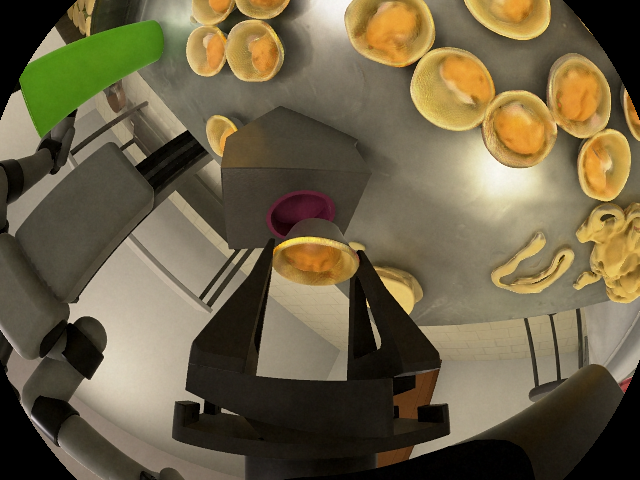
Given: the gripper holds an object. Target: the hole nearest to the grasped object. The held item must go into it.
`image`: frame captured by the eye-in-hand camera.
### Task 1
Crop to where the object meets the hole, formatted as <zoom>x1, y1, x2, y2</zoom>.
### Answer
<zoom>210, 140, 400, 330</zoom>
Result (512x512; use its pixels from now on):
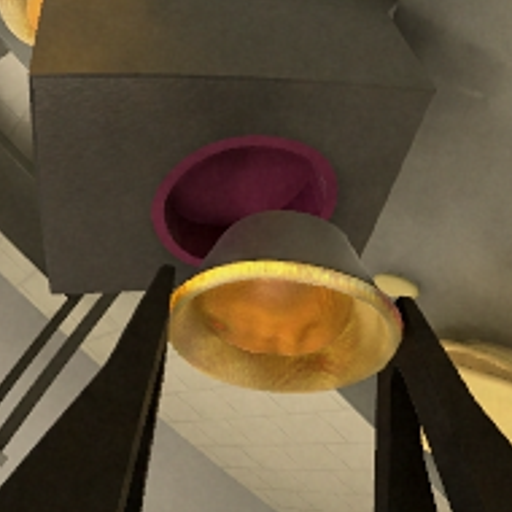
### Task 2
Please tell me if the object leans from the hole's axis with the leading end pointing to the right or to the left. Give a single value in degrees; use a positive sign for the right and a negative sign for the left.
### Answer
13
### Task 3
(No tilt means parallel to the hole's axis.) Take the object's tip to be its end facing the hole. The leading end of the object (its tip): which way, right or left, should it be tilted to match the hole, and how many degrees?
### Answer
Left, 13°
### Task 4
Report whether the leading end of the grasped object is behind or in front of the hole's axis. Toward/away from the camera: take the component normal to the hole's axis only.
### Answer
in front
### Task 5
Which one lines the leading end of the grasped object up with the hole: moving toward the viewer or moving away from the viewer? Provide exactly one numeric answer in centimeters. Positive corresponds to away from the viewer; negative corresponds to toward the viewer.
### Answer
0.9
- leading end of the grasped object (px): (283, 252)
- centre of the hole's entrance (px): (245, 209)
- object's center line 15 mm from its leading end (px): (281, 306)
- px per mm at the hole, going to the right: 3.7
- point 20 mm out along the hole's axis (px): (258, 268)
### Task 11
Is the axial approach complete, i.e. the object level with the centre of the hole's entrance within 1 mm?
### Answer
no
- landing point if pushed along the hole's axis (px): (264, 180)
